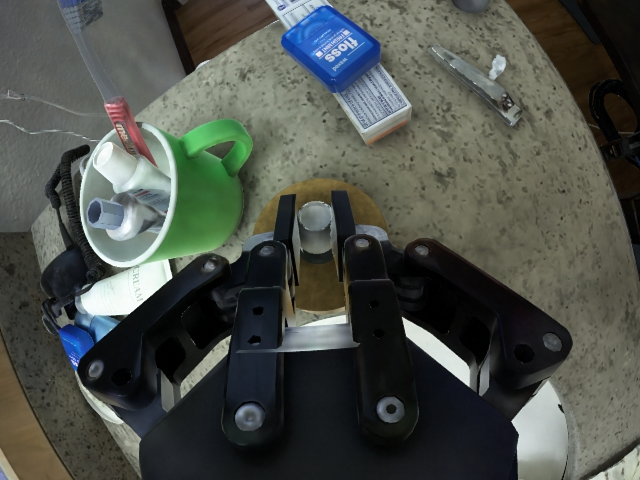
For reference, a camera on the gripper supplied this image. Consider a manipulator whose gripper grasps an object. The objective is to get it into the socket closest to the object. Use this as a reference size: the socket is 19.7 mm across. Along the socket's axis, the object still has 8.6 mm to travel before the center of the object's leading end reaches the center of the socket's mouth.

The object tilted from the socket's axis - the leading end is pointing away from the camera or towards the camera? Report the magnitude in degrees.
Towards, 9 degrees
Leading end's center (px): (317, 236)
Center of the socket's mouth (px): (318, 240)
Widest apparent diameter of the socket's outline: 40 px
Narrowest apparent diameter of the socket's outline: 38 px
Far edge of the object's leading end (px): (311, 220)
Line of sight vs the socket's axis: 17 degrees
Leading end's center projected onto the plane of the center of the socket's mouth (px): (318, 241)
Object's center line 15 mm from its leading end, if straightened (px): (314, 226)
